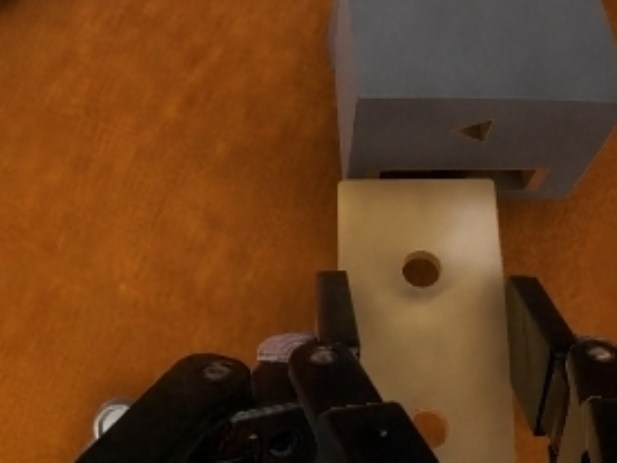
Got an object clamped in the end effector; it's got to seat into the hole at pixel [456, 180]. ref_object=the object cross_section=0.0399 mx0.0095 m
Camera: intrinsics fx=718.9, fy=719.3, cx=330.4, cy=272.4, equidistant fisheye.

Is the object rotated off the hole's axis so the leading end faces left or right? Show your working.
Leading end at (415, 186)
50 mm back along its center line: (424, 377)
If it were straight, that would be at (435, 376)
The difference has a component of 11.7 px left
At about 4.25 px/mm, that's 11.7 / 4.25 = 2.8 mm
Its back end leans asin(2.8 / 50) = 3° that way, so its leading end points right
Answer: right
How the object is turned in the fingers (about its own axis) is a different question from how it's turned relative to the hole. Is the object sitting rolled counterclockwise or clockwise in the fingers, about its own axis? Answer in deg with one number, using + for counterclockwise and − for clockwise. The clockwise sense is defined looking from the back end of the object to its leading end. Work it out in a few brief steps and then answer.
Across its leading end, its midline runs from (338, 188) to (491, 186)
Square in the fingers, that would run from (338, 184) to (489, 189)
So it's rolled about 6° counterclockwise
Answer: 6
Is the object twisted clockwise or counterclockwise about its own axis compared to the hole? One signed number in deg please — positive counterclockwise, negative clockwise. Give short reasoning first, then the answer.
Across its leading end, its midline runs from (338, 188) to (491, 186)
Matched to the hole, that would run from (338, 184) to (489, 189)
So it's rolled about 5° counterclockwise
Answer: 5
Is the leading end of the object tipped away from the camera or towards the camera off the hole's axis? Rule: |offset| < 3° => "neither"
neither
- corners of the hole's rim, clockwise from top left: (380, 170), (536, 169), (524, 189), (376, 191)
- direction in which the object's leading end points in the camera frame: [0.00, -0.94, 0.35]
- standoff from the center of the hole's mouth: 1.6 mm
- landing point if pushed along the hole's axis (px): (414, 181)
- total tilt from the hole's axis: 3°
